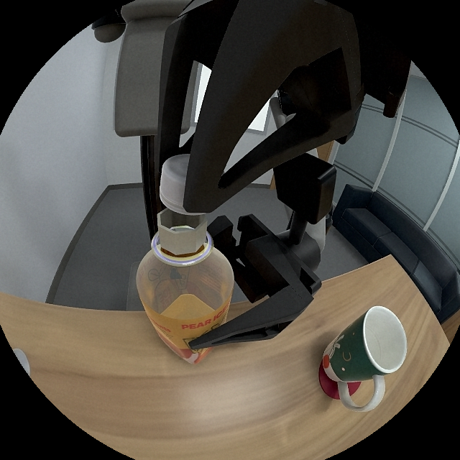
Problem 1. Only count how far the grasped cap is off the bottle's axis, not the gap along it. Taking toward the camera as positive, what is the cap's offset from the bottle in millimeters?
-11.5 mm

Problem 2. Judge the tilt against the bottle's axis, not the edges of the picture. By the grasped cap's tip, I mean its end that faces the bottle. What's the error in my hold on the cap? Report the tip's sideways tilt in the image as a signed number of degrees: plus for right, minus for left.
-5.3°

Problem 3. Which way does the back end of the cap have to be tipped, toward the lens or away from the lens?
Away from the lens

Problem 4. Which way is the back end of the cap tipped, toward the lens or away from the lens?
Toward the lens

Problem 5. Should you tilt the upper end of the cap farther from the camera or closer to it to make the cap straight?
farther

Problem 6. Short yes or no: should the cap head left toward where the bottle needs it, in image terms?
Yes
